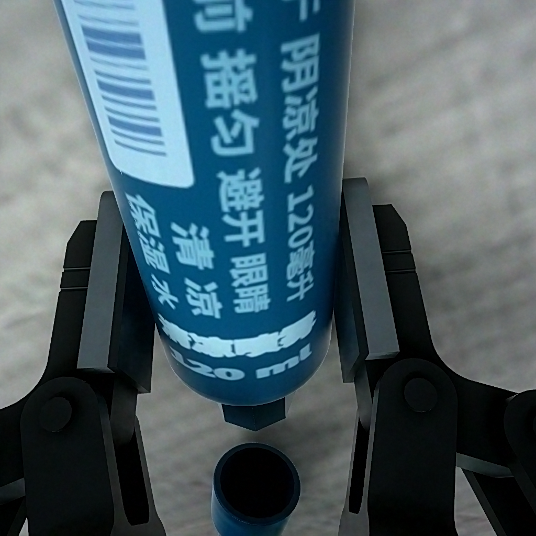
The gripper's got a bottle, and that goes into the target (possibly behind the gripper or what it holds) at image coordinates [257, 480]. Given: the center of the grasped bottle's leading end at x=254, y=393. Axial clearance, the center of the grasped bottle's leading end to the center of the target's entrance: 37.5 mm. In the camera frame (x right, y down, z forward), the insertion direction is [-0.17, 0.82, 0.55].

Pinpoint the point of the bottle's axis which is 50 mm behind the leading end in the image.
x=239, y=258
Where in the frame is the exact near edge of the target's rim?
x=249, y=516
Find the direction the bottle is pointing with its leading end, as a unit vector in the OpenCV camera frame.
[0.05, 0.73, 0.68]
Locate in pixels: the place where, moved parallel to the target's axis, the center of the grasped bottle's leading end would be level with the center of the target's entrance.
x=237, y=472
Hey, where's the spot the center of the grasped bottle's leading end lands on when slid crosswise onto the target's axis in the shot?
x=278, y=402
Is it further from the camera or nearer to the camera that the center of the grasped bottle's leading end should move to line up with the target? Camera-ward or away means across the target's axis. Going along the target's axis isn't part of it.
Nearer
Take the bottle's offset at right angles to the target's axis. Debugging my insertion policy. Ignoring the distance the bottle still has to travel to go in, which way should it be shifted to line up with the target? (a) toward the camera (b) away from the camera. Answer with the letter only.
a
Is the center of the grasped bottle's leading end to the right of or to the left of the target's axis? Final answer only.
Left
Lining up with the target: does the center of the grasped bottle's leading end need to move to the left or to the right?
Right
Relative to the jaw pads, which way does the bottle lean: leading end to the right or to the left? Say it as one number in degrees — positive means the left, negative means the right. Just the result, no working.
0
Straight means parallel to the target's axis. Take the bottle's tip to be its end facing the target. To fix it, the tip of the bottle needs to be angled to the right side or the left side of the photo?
It needs to be angled to the left side.
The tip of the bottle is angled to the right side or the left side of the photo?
It is angled to the right side.
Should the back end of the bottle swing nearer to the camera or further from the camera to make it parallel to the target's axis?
Further
